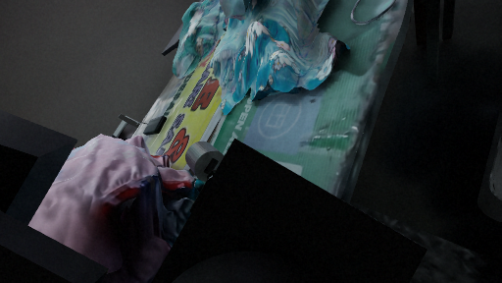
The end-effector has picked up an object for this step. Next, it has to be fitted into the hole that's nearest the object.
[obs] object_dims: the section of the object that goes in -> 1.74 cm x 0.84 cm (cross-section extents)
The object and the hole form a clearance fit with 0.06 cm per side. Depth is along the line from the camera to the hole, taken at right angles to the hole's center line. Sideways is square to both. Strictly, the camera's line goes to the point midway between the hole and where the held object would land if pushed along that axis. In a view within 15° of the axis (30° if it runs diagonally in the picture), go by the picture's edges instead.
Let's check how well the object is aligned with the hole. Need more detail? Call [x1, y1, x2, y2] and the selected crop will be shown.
[150, 130, 250, 230]
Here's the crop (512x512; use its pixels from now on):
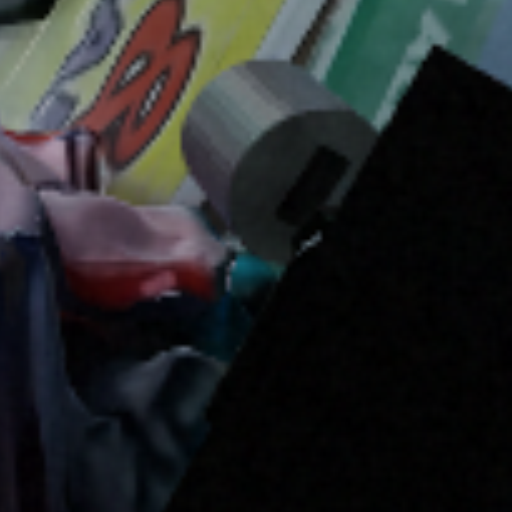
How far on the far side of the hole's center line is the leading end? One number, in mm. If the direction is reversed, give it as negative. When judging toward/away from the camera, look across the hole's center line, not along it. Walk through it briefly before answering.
Leading end at (313, 230), hole at (313, 188)
Gap along the axis ≈ 3.5 mm
Pushed straight in, it lands at (306, 223)
Its miss has a component of 21.7 px farther from the camera
Scale that way ≈ 3.74 px/mm
Offset = 21.7 / 3.74 = 5.8 mm
Answer: 5.8
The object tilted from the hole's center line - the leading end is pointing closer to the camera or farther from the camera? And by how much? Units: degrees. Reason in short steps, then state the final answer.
If it were straight, the object would be seen about 36° from end-on
It's seen about 37° from end-on
Its back end leans 37 - 36 = 1° farther from the camera, so its leading end points closer to the camera
Answer: closer, 1 degree
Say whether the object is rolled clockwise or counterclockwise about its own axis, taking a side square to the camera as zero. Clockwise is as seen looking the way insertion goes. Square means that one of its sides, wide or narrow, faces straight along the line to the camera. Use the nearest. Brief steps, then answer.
Across its leading end, its midline runs from (301, 249) to (324, 211)
Square to the camera, that would run from (295, 245) to (330, 215)
So it's rolled about 23° counterclockwise
Answer: counterclockwise
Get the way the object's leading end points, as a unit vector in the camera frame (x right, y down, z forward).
[-0.56, -0.31, 0.77]
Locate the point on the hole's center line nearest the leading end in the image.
(319, 194)
